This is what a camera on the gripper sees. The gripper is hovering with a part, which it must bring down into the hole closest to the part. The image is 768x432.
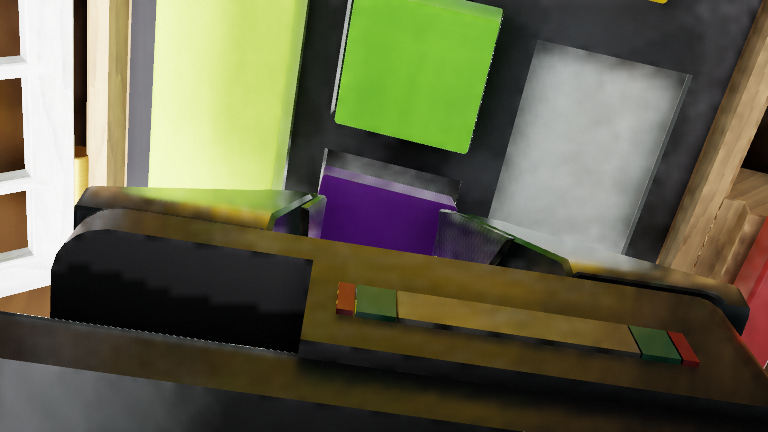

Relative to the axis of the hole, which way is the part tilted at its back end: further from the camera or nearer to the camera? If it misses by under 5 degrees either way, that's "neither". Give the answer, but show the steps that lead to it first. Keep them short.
If it were straight, the part would be seen about 32° from end-on
It's seen about 15° from end-on
Its back end leans 32 - 15 = 17° nearer to the camera, so its leading end points further from the camera
Final answer: Nearer
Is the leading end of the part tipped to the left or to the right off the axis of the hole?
Left
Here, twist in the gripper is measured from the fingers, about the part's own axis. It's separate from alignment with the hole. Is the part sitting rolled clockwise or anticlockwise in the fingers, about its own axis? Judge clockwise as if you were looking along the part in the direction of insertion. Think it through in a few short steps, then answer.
Across its leading end, its midline runs from (309, 226) to (435, 257)
Square in the fingers, that would run from (308, 232) to (436, 251)
So it's rolled about 5° clockwise
Final answer: Clockwise
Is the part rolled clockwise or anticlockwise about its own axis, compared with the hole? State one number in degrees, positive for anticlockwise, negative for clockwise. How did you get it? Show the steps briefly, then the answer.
Across its leading end, its midline runs from (309, 226) to (435, 257)
Matched to the hole, that would run from (308, 230) to (436, 253)
So it's rolled about 3° clockwise
Final answer: -3
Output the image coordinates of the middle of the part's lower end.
(372, 242)
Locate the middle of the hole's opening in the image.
(380, 223)
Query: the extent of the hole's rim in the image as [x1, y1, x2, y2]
[306, 147, 462, 295]
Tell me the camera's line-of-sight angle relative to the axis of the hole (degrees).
31 degrees
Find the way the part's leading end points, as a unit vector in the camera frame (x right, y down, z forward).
[-0.03, -0.23, 0.97]
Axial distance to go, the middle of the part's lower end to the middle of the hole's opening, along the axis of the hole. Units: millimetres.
8.8 mm
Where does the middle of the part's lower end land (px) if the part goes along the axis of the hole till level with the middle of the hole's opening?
(380, 222)
